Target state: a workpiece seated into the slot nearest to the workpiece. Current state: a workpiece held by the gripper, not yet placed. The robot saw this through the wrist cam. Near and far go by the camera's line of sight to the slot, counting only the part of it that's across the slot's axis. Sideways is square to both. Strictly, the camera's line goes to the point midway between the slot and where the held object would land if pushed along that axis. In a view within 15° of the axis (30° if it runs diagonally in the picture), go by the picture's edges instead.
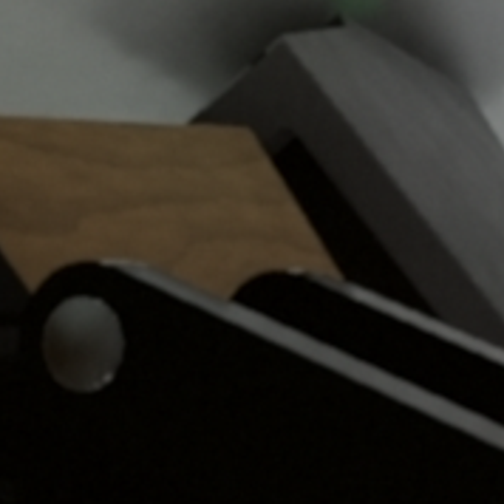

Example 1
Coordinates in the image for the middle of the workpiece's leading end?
[286, 253]
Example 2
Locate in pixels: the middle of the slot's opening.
[334, 252]
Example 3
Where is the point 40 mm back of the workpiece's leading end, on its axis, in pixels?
[66, 280]
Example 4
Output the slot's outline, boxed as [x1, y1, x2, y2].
[223, 122, 451, 383]
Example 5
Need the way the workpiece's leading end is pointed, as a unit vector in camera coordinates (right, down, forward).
[0.46, -0.06, 0.89]
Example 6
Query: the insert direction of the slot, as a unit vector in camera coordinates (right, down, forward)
[0.41, -0.18, 0.89]
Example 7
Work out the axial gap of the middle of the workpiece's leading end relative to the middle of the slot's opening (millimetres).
12.1 mm
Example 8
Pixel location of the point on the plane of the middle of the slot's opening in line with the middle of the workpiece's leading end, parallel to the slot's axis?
[328, 232]
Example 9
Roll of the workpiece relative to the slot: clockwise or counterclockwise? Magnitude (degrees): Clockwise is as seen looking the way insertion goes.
Clockwise, 4°
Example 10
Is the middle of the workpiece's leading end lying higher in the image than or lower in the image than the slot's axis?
Higher
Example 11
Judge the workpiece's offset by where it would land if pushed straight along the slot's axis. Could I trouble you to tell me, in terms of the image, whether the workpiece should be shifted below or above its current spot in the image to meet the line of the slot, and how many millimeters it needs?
Below, 2.1 mm
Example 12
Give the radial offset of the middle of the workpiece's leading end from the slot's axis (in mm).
2.1 mm
